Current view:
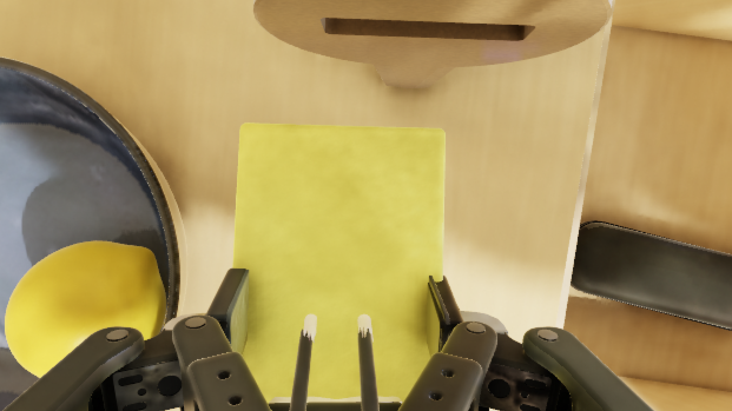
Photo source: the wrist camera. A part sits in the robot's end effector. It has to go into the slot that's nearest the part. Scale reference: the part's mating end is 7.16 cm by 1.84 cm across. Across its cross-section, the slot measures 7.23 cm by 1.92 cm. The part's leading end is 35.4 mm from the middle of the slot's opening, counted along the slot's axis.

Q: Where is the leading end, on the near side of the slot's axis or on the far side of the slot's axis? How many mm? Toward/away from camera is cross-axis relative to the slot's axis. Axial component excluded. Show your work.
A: Leading end at (343, 130), slot at (425, 29)
Gap along the axis ≈ 35.4 mm
Pushed straight in, it lands at (347, 29)
Its miss has a component of 2.5 px to the far side
Scale that way ≈ 0.84 px/mm
Offset = 2.5 / 0.84 = 3.0 mm
Answer: far side, 3.0 mm

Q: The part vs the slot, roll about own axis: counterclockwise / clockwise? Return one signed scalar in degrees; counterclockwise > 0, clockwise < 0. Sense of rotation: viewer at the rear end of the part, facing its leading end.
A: -1

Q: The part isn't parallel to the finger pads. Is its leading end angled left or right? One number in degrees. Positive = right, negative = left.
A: 1

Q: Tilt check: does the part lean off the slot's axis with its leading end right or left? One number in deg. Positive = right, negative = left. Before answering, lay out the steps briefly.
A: Leading end at (343, 130)
50 mm back along its center line: (339, 269)
If it were straight, that would be at (338, 267)
The difference has a component of 2.2 px right
At about 2.78 px/mm, that's 2.2 / 2.78 = 0.8 mm
Its rear end leans asin(0.8 / 50) = 1° that way, so its leading end points left
Answer: -1

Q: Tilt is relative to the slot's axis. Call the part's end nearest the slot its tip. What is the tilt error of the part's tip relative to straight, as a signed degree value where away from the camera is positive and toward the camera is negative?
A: +7°
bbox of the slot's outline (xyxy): [319, 17, 538, 41]
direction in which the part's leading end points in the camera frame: [0.03, -1.00, 0.07]
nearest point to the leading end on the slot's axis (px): (420, 132)
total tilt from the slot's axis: 7°
